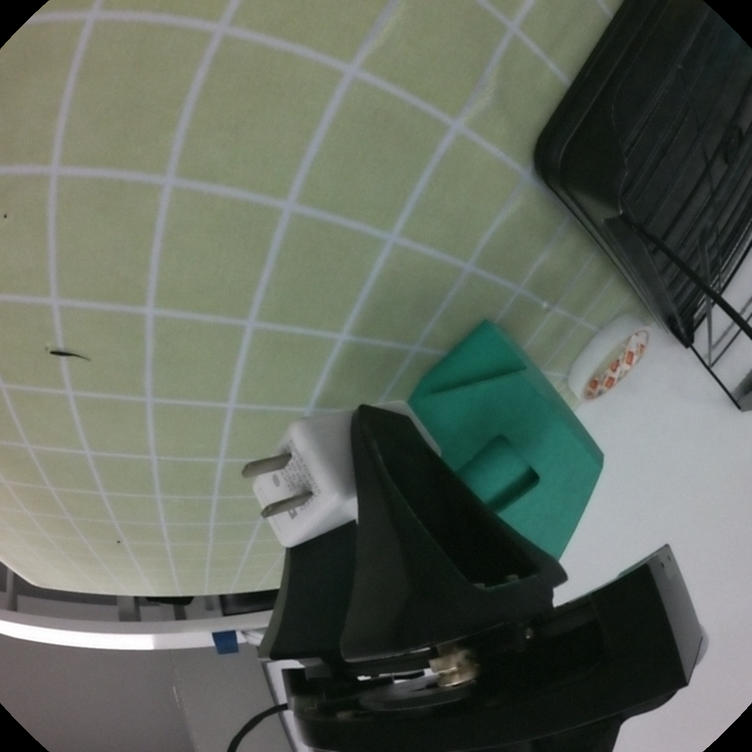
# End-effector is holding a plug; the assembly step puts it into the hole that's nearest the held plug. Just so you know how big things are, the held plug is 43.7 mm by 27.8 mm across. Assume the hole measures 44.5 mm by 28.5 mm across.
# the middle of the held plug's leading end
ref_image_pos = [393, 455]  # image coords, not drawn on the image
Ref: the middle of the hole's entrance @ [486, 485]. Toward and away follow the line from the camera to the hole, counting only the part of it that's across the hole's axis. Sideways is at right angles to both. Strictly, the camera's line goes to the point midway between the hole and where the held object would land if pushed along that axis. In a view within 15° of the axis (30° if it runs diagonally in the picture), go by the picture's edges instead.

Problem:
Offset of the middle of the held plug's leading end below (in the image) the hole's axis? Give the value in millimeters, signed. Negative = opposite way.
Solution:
-34

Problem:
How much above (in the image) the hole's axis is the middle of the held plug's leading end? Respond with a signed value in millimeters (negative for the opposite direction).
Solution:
34

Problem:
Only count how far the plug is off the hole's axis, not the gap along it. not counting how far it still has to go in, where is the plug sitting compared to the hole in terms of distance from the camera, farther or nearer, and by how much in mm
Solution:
farther, 12 mm

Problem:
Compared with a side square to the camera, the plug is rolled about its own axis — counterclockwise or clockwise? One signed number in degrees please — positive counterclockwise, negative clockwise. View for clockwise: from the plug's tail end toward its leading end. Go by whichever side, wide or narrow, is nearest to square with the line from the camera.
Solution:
18

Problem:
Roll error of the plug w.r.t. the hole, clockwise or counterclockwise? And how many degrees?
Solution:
clockwise, 2°

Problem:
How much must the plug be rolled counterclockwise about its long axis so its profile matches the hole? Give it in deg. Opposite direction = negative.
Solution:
2

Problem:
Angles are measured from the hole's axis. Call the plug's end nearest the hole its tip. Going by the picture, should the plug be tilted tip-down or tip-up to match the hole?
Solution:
tip-up

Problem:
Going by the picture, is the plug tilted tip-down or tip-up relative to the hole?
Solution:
tip-down

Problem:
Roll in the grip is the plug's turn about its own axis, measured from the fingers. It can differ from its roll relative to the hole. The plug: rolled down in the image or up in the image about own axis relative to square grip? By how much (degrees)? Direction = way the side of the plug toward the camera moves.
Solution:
down, 1°
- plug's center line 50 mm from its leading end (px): [294, 488]
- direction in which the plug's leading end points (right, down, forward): [0.66, -0.05, 0.75]
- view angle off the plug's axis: 41°
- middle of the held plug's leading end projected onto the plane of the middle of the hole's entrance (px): [427, 439]
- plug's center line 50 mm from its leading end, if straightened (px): [299, 497]
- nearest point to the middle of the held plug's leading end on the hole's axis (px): [460, 510]
